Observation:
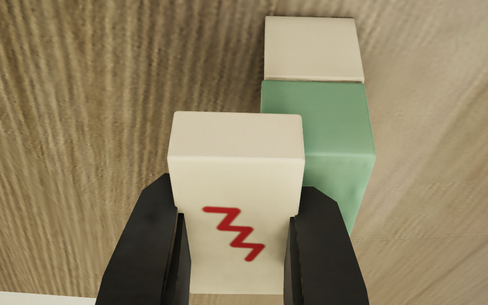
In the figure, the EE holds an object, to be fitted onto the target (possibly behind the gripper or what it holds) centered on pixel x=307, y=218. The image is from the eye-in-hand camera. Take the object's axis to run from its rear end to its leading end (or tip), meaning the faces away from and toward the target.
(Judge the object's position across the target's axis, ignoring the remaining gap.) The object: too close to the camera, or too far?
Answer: Too close

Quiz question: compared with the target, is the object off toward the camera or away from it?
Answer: Toward it

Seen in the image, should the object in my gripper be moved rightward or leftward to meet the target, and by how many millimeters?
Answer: Rightward, 19.6 mm

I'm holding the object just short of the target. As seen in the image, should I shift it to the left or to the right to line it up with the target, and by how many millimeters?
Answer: To the right, 19.6 mm

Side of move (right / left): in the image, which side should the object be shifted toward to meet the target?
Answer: Right

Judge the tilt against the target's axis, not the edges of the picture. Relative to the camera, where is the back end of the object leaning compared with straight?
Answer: Toward the camera

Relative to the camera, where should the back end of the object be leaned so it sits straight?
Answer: Away from the camera

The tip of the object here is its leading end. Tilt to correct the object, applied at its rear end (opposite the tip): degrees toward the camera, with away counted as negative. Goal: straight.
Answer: -4°
